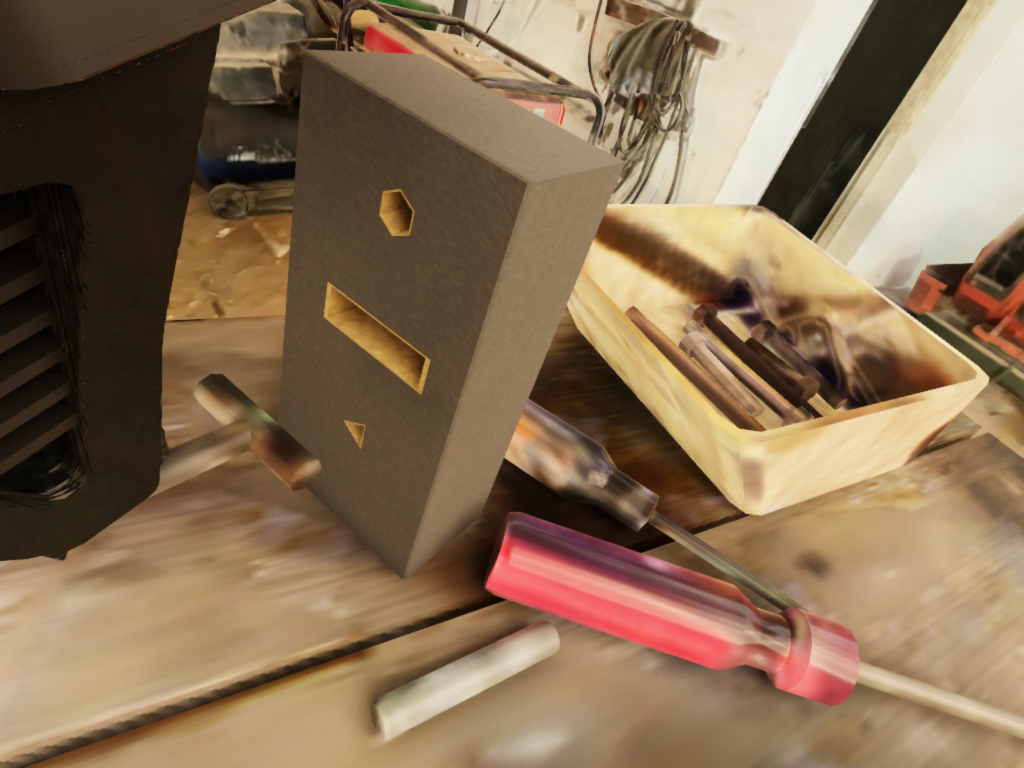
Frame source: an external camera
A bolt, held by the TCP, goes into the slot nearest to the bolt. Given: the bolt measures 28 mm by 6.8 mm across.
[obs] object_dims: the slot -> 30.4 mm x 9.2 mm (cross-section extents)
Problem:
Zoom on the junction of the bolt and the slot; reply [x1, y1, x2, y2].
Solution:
[140, 80, 680, 620]
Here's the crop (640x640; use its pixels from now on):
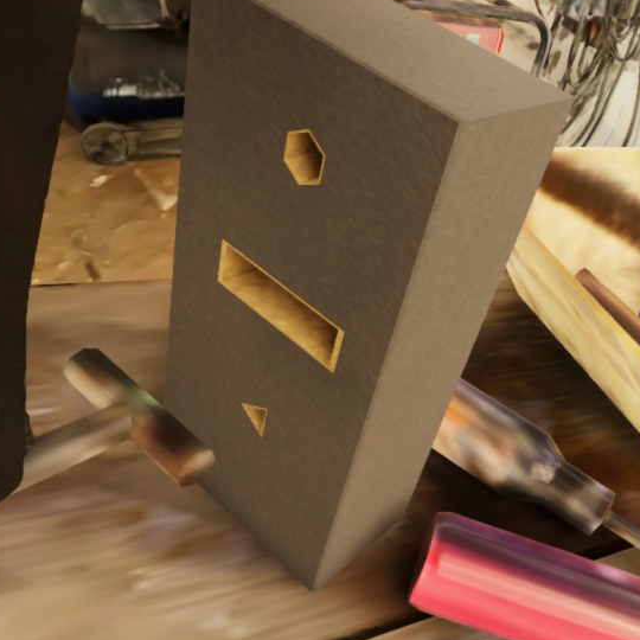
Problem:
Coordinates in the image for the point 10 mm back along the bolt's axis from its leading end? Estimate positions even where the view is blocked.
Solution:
[97, 432]
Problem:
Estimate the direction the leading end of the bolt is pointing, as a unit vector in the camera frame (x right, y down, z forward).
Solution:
[0.58, -0.34, 0.74]
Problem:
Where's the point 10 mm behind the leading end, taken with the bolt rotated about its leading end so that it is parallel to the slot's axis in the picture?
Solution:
[97, 434]
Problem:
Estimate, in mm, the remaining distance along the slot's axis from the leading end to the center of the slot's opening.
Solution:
32 mm
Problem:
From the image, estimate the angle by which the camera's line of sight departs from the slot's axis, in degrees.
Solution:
53°
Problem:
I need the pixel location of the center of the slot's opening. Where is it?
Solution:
[277, 304]
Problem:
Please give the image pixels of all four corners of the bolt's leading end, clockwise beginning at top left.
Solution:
[103, 345], [217, 446], [213, 471], [102, 369]
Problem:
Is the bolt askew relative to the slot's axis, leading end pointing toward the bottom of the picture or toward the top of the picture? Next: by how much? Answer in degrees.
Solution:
down, 1°
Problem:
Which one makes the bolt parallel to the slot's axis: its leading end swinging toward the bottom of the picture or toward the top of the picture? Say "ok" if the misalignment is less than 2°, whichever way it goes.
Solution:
ok
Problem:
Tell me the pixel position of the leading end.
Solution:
[157, 406]
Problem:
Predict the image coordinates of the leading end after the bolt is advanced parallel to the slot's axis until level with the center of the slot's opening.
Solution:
[304, 336]
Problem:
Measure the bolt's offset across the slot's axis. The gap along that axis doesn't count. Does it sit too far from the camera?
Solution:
No.
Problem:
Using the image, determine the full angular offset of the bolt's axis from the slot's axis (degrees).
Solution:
2°
